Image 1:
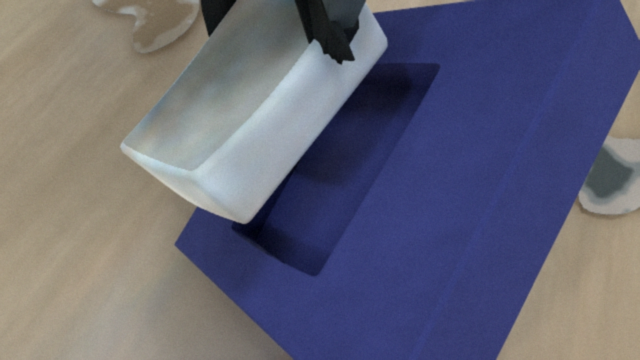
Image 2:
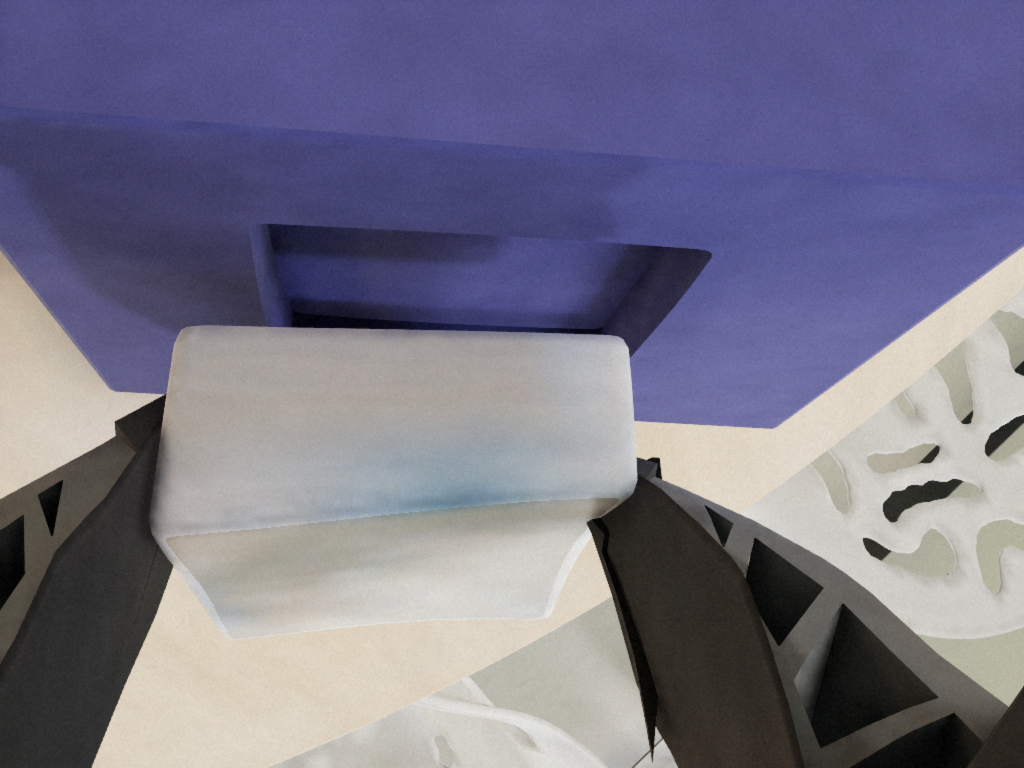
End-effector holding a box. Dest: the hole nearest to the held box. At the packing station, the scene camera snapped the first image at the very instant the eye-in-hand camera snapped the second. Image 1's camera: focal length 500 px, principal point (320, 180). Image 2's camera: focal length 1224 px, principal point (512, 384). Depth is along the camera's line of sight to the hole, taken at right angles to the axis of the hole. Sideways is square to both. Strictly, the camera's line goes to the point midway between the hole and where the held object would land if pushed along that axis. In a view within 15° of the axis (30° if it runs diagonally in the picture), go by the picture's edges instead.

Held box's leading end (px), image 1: (273, 124)
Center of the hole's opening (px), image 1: (322, 155)
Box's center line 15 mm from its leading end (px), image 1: (238, 88)
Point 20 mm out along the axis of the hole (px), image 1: (272, 118)
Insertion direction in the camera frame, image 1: [0.67, 0.47, 0.57]
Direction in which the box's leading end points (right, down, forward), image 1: [0.58, 0.60, 0.55]
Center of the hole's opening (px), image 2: (461, 324)
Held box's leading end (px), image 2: (401, 428)
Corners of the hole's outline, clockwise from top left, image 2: (238, 216), (716, 250), (610, 396), (281, 377)
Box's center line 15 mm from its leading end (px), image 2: (397, 535)
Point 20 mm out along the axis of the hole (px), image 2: (455, 467)
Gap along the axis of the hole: 15.1 mm
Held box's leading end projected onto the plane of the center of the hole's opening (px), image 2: (407, 320)
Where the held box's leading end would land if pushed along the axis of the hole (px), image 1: (309, 151)

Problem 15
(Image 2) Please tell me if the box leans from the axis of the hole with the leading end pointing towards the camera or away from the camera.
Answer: Away

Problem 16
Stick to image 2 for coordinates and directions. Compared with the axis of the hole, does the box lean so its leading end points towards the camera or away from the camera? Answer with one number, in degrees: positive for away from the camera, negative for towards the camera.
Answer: 9

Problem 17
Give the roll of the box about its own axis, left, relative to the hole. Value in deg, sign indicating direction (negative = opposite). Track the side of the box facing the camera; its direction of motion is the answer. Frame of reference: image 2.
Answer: 1

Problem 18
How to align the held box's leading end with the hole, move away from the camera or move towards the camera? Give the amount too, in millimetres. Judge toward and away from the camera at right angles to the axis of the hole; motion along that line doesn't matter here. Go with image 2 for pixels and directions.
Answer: 0.5 mm away

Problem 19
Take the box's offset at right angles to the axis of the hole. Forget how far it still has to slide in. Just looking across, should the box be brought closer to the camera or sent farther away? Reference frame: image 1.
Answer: closer

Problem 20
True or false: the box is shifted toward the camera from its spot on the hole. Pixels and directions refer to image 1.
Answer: False
